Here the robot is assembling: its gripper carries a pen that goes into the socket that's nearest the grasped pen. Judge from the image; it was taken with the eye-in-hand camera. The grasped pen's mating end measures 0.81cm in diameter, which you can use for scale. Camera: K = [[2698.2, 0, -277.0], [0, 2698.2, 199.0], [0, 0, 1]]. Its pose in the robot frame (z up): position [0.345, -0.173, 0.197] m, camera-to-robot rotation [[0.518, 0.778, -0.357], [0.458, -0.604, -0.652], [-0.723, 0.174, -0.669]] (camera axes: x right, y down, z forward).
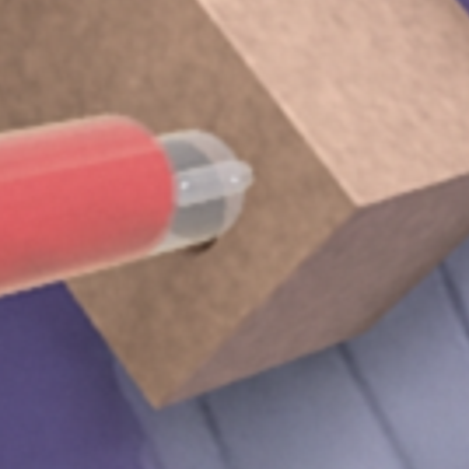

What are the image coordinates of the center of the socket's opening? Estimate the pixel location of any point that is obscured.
[175, 198]
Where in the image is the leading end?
[244, 174]
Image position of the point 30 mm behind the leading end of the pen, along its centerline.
[25, 224]
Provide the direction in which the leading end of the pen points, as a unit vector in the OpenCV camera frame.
[0.63, -0.12, 0.77]
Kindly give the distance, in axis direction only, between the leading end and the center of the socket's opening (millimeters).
2.5 mm
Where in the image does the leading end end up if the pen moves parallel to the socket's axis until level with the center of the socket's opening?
[264, 168]
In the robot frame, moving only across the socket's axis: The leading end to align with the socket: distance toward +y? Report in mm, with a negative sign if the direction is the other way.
-8.2
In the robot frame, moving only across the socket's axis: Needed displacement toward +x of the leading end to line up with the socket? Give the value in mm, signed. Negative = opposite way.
-3.5
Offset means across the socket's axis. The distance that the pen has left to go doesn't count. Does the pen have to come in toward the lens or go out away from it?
out
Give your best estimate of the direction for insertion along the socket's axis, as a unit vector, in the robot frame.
[0.00, 0.00, -1.00]
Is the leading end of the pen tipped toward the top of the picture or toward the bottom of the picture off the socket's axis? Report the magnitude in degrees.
down, 1°
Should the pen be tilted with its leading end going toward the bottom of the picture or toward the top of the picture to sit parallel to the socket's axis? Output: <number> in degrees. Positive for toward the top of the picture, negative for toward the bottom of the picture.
1
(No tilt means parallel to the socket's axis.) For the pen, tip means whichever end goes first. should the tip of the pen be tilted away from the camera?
no
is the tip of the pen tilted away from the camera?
yes
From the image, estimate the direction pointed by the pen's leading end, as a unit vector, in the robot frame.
[-0.04, -0.14, -0.99]
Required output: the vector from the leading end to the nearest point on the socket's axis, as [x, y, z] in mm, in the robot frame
[-3.5, -8.2, 0.0]
